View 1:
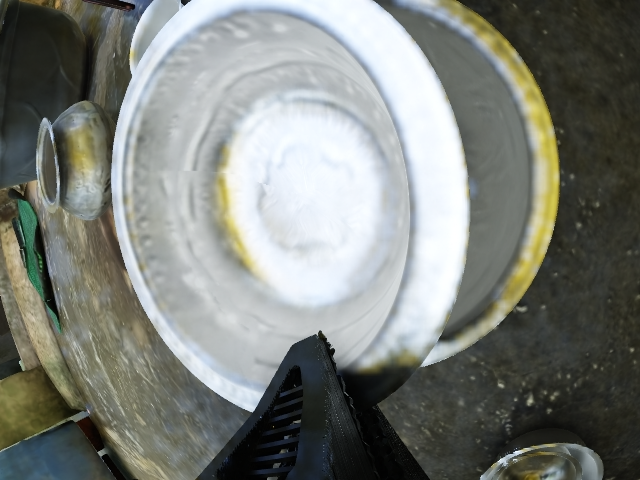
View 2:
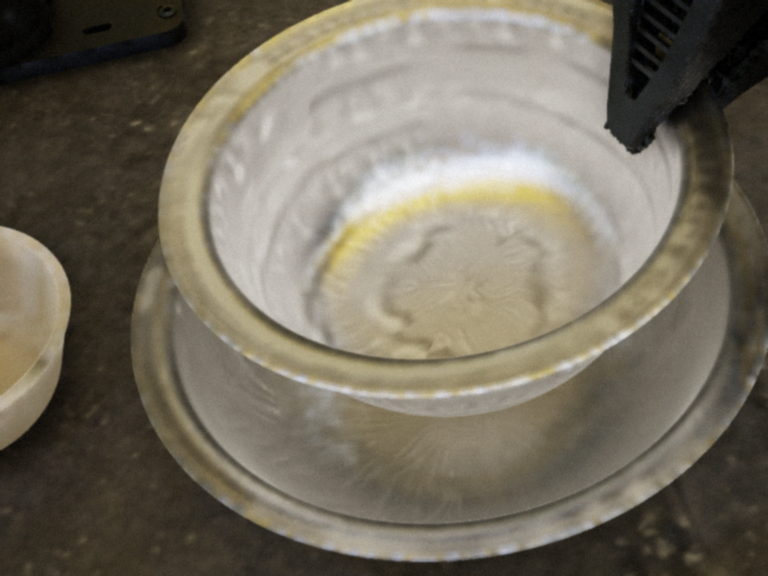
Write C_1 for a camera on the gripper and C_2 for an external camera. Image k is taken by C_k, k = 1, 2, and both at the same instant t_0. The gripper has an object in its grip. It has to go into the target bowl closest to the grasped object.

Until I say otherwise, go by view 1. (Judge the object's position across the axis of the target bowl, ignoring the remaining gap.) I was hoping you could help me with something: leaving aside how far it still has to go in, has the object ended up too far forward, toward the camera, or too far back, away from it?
back
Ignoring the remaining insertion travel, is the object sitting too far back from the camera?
Yes.
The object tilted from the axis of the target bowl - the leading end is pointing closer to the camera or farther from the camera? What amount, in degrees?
Closer, 1°
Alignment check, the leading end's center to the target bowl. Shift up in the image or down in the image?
Up
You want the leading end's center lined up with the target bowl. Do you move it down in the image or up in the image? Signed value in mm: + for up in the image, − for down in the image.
8.6
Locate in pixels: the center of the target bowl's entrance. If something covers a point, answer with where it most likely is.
(331, 176)
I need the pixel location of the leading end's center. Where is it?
(304, 195)
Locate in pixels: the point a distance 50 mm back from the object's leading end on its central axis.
(233, 205)
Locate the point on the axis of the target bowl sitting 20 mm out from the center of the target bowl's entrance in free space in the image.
(311, 177)
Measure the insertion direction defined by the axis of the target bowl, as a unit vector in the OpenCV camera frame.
[0.49, -0.19, 0.85]
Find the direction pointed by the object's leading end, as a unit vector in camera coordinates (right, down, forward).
[0.51, -0.18, 0.84]
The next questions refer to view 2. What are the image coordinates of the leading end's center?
(461, 291)
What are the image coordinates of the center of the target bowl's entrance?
(442, 280)
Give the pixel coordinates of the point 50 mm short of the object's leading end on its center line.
(444, 190)
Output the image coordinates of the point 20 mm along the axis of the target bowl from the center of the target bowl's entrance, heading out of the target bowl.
(435, 241)
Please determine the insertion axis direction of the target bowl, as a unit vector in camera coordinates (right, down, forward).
[0.14, 0.66, 0.74]
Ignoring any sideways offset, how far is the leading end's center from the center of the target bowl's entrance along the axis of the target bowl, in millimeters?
8.2 mm
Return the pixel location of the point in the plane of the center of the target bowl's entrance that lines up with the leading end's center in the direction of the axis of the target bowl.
(463, 307)
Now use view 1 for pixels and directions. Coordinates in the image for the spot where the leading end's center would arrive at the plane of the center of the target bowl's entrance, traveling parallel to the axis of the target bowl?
(312, 194)
